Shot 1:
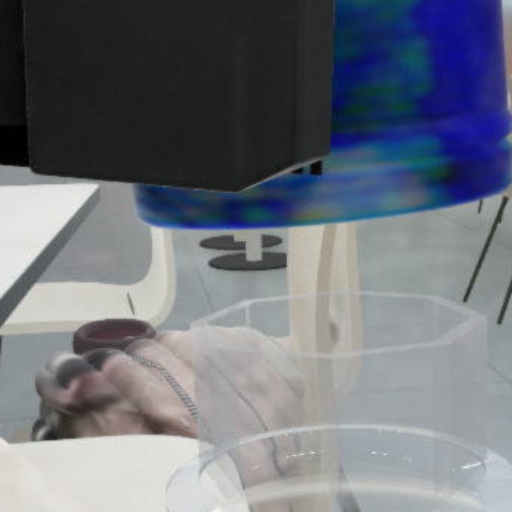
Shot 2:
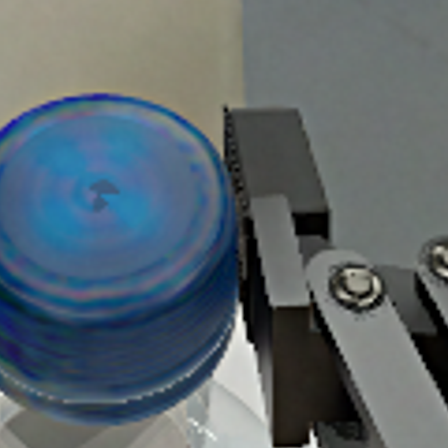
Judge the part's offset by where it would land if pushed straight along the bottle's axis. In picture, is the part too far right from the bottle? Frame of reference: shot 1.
No

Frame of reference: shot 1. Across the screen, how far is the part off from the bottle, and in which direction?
0.9 mm to the left

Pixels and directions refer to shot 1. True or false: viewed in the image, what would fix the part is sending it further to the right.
True

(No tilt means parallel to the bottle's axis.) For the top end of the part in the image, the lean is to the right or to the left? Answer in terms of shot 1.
left

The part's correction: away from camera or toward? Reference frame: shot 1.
Away from the camera.

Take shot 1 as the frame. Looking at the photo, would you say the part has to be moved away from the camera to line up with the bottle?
Yes

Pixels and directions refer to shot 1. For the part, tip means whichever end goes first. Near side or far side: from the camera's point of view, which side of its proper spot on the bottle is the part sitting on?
Near side
